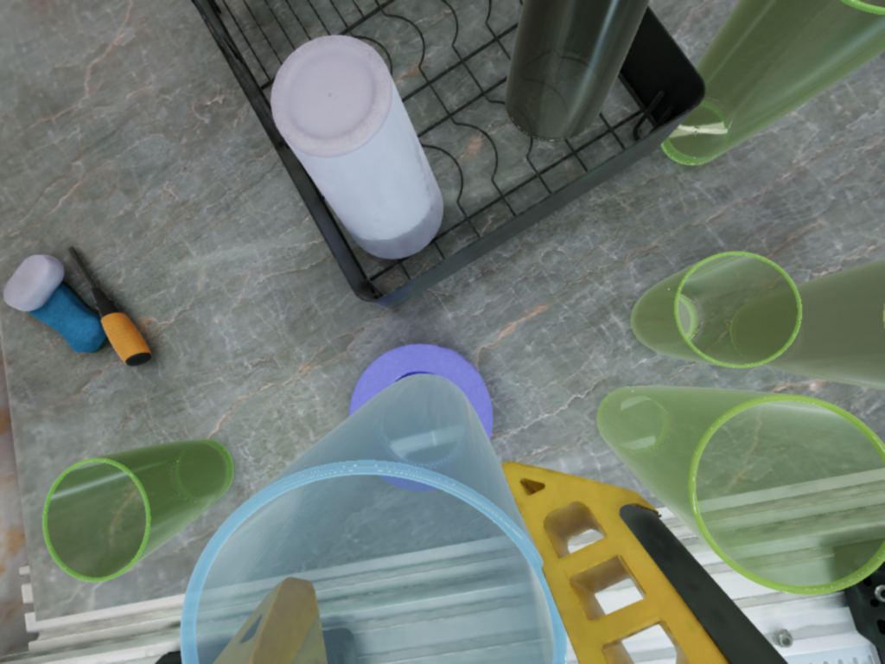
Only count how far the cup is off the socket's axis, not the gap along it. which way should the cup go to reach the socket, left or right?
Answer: left
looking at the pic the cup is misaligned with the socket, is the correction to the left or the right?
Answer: to the left
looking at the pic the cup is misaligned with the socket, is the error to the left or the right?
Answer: to the right
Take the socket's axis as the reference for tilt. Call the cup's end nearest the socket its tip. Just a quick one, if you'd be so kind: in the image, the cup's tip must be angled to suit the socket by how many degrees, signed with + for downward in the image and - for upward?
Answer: +7°
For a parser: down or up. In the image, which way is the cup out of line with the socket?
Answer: up
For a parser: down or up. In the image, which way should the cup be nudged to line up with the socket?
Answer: down
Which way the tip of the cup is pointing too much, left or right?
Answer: It points too much to the left.
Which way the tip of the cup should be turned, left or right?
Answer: It should be turned to the right.
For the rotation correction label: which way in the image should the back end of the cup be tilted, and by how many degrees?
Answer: Left, 4°
